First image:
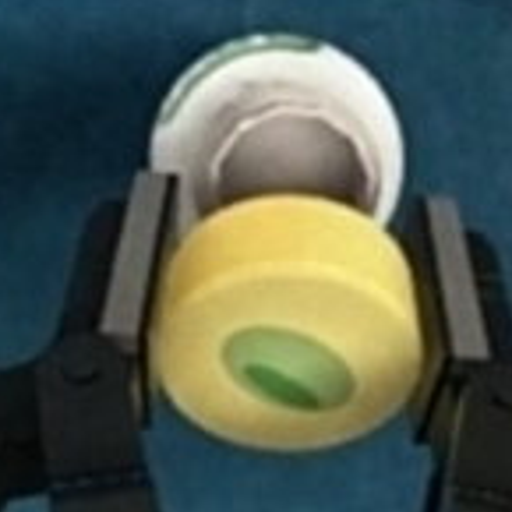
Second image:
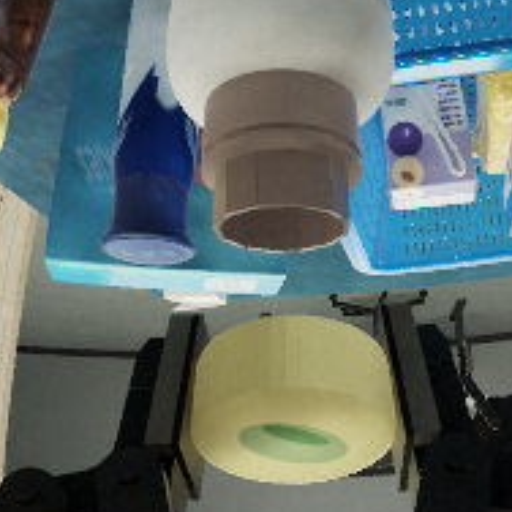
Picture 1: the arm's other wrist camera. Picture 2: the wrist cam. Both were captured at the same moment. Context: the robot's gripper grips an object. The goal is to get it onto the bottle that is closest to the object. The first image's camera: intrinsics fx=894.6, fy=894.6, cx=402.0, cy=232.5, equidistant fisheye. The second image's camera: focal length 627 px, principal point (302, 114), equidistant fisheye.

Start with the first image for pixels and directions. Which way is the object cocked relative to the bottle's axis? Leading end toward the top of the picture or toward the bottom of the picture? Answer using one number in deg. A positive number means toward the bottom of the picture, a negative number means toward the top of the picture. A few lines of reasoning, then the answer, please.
Leading end at (288, 291)
10 mm back along its center line: (288, 334)
If it were straight, that would be at (293, 307)
The difference has a component of 28.1 px toward the bottom of the picture
At about 6.21 px/mm, that's 28.1 / 6.21 = 4.5 mm
Its back end leans asin(4.5 / 10) = 27° that way, so its leading end points toward the top of the picture
=> -27
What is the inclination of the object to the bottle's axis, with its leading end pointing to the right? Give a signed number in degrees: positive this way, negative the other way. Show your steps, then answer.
Leading end at (288, 291)
10 mm back along its center line: (288, 334)
If it were straight, that would be at (293, 307)
The difference has a component of 5.3 px to the left
At about 6.46 px/mm, that's 5.3 / 6.46 = 0.8 mm
Its back end leans asin(0.8 / 10) = 5° that way, so its leading end points to the right
=> 5
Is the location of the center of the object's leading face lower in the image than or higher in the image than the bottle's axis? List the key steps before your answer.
Leading end at (288, 291), bottle at (292, 190)
Gap along the axis ≈ 36.5 mm
Pushed straight on, it lands at (275, 246)
Its miss has a component of 55.3 px toward the bottom of the picture
Scale that way ≈ 4.87 px/mm
Offset = 55.3 / 4.87 = 11.4 mm
=> Lower
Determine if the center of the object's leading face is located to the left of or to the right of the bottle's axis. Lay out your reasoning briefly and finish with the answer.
Leading end at (288, 291), bottle at (292, 190)
Gap along the axis ≈ 36.5 mm
Pushed straight on, it lands at (275, 246)
Its miss has a component of 18.6 px to the left
Scale that way ≈ 4.92 px/mm
Offset = 18.6 / 4.92 = 3.8 mm
=> Left
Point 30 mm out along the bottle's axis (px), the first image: (306, 215)
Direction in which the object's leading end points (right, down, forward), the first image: [-0.10, -0.61, 0.78]
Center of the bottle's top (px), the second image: (282, 230)
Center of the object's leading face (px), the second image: (292, 371)
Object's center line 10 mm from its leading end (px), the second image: (293, 410)
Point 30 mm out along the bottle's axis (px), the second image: (284, 350)
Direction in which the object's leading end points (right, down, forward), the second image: [-0.03, -0.53, 0.85]
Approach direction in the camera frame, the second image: [-0.02, -0.86, 0.51]
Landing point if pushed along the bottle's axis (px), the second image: (289, 213)
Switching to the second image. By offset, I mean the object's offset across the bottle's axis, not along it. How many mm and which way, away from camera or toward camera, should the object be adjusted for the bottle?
11.8 mm away from the camera.
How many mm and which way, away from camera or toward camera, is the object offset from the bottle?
11.8 mm toward the camera.
